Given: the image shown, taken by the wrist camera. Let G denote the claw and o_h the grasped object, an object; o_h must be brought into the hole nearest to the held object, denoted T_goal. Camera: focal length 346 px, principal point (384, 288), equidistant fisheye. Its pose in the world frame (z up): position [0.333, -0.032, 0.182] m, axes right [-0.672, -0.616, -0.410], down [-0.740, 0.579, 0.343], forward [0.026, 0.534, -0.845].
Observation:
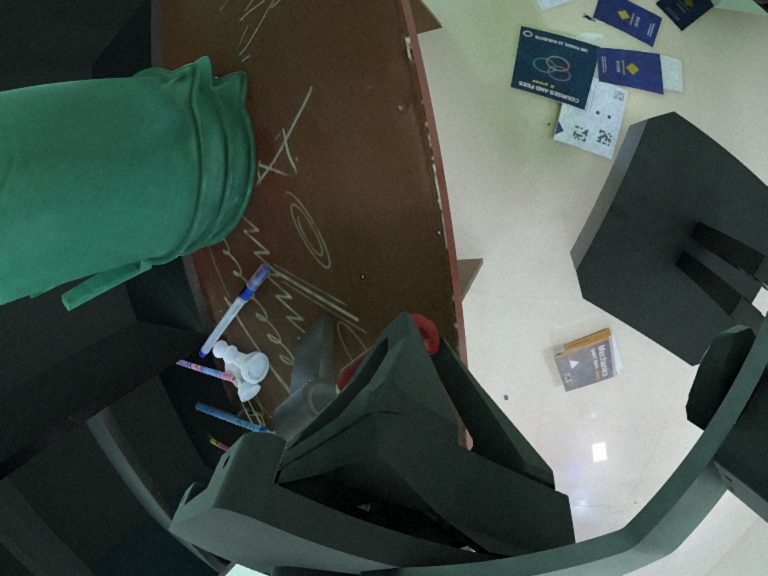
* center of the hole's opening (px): (326, 401)
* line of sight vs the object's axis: 39°
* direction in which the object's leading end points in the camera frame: [-0.60, 0.55, 0.58]
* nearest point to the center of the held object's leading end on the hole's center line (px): (346, 386)
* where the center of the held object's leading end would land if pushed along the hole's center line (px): (321, 403)
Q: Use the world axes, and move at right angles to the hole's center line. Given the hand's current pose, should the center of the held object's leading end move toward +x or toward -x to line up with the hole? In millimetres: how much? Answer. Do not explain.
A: -x, 1 mm
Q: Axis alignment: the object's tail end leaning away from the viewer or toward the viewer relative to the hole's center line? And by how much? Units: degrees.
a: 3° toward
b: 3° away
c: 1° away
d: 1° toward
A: a
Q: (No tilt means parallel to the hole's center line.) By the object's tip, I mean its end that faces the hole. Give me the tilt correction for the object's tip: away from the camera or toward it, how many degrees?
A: Toward the camera, 3°
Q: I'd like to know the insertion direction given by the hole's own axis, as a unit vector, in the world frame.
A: [0.00, 1.00, 0.00]
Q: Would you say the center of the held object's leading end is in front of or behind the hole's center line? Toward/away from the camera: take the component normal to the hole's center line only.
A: in front
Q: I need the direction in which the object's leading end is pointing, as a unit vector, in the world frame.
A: [0.01, 1.00, -0.05]
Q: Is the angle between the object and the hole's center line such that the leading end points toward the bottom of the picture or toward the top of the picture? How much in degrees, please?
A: up, 1°
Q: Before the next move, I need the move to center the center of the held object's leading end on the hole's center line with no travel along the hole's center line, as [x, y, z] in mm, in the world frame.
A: [-0.9, 0.0, -3.6]
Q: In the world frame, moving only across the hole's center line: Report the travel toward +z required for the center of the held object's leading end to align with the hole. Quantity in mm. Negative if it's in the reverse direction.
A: -4
